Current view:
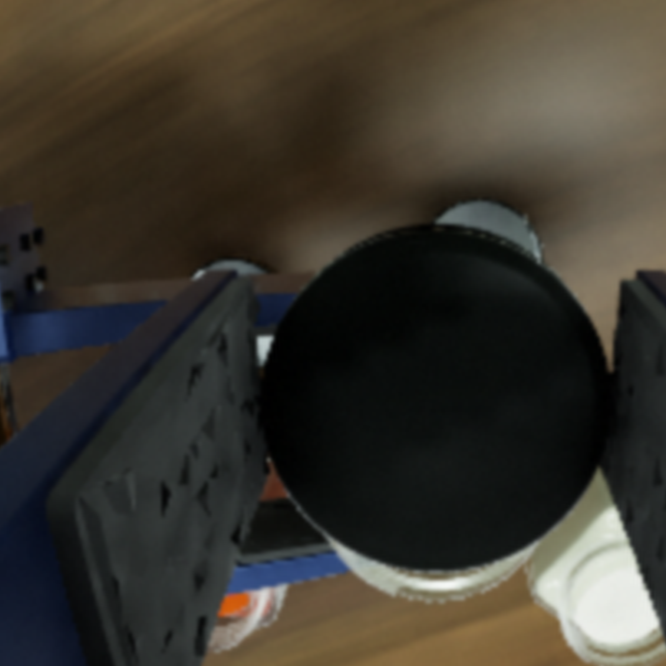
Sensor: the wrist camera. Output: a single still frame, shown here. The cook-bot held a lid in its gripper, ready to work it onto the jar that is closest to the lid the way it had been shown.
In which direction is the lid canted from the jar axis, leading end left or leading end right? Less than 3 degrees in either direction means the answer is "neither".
neither
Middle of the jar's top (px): [433, 506]
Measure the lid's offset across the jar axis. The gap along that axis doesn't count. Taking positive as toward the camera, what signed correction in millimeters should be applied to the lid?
-23.7 mm
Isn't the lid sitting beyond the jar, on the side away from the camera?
No
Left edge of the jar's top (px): [318, 500]
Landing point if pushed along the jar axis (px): [438, 357]
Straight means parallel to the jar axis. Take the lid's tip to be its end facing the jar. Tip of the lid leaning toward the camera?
No
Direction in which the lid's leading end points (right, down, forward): [-0.03, -0.30, 0.95]
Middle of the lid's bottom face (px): [436, 389]
